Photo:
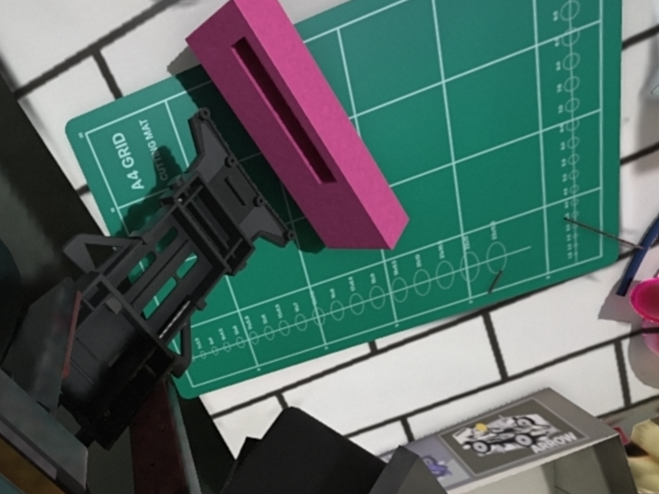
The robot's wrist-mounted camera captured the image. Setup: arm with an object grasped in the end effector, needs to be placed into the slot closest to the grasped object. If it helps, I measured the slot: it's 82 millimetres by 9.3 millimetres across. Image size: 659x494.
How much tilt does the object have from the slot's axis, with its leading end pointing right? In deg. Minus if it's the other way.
1
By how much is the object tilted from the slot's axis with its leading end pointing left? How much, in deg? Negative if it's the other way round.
-1
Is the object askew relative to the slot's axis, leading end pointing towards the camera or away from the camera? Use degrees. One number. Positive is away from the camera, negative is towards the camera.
0
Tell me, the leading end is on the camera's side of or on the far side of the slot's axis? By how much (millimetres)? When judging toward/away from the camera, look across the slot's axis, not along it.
Far side, 14.1 mm
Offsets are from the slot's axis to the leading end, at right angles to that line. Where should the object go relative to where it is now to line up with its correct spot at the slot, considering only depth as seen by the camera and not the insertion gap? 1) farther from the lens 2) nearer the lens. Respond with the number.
2
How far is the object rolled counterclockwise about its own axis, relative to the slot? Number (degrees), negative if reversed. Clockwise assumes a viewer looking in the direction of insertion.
1
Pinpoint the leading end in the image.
[249, 174]
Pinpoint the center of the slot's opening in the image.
[285, 116]
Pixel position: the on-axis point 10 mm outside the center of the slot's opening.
[274, 129]
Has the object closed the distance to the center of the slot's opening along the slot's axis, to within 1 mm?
No
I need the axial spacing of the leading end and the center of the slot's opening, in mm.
27.5 mm
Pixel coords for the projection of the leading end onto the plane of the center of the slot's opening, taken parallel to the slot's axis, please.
[278, 140]
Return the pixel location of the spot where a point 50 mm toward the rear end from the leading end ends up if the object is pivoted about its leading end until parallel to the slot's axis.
[187, 248]
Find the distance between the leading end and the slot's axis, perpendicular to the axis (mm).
14.8 mm
